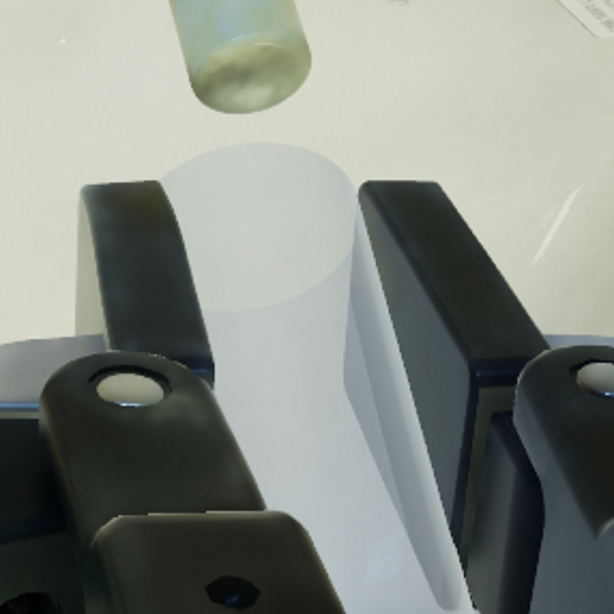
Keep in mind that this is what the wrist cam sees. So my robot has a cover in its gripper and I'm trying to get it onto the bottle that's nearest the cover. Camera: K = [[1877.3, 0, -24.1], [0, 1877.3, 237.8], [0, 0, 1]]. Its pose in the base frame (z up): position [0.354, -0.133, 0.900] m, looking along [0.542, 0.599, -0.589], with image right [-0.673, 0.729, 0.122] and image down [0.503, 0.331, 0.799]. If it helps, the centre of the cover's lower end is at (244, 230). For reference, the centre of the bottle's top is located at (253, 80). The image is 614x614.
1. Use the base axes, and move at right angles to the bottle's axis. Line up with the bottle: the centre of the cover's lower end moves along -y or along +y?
+y
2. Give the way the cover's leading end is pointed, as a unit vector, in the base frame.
[0.09, 0.18, -0.98]
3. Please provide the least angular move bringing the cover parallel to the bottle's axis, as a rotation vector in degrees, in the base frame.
[-10, 5, 0]
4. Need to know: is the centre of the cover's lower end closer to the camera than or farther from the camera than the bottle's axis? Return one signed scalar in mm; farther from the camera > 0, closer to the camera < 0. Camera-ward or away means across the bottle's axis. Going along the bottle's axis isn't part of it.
-2
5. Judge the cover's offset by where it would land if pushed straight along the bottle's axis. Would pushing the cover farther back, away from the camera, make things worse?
No
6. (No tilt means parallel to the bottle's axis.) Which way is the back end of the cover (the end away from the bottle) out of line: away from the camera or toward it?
Toward it
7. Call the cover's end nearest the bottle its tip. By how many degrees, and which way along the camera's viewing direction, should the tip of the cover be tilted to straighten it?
11.5° toward the camera
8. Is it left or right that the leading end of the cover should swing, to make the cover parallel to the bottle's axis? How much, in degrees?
left, 1.0°
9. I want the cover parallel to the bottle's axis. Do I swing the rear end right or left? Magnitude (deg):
right, 1.0°
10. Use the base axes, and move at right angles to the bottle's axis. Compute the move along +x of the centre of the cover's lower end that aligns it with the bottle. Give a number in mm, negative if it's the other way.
-3
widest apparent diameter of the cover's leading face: 234 px
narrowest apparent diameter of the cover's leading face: 164 px
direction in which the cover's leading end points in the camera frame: [-0.05, -0.68, 0.73]
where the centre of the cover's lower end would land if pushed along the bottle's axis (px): (205, 79)
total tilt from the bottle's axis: 11.5°
